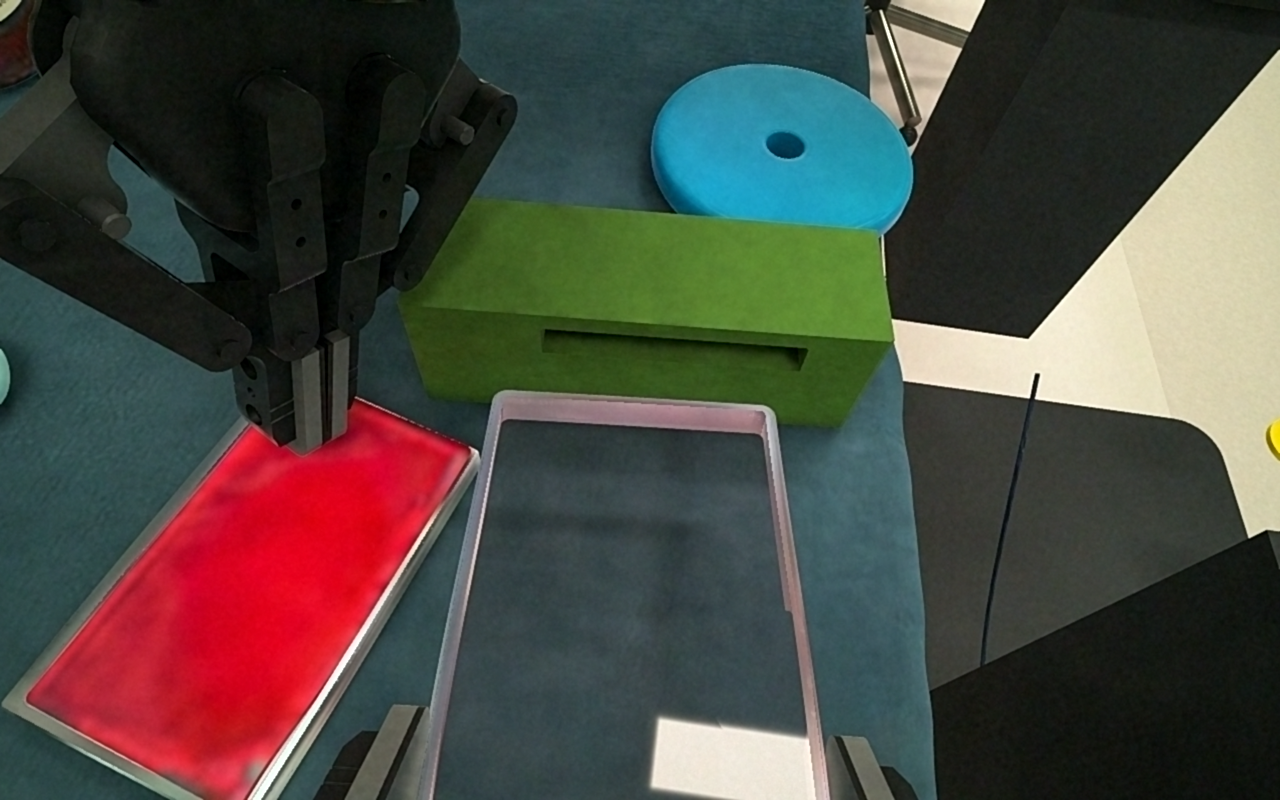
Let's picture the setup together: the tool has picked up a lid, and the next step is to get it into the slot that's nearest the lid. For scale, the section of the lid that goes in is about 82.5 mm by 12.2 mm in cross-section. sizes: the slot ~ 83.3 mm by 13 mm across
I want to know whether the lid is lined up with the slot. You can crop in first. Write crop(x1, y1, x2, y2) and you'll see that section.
crop(90, 40, 850, 800)
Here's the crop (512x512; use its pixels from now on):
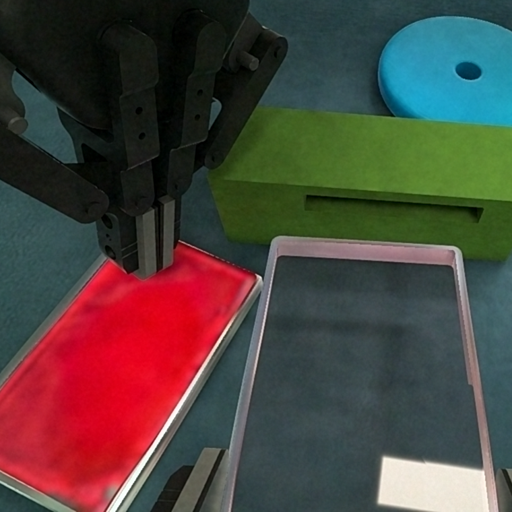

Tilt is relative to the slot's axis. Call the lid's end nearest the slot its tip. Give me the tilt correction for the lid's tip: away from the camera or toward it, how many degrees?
Toward the camera, 11°

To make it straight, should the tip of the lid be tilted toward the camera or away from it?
The tip should be tilted 11° toward the camera.

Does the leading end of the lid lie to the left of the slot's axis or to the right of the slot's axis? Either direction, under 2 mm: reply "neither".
left

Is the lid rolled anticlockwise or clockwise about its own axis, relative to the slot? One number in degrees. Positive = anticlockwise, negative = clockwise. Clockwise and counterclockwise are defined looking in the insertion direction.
0

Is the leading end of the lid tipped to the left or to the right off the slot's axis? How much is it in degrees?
left, 1 degree
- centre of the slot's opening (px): [393, 209]
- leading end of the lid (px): [366, 248]
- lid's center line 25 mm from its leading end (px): [365, 293]
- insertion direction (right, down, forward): [0.04, -0.85, 0.52]
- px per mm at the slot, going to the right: 2.1
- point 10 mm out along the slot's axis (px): [392, 227]
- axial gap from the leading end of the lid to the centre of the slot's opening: 22 mm
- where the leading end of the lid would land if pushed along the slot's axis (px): [368, 207]
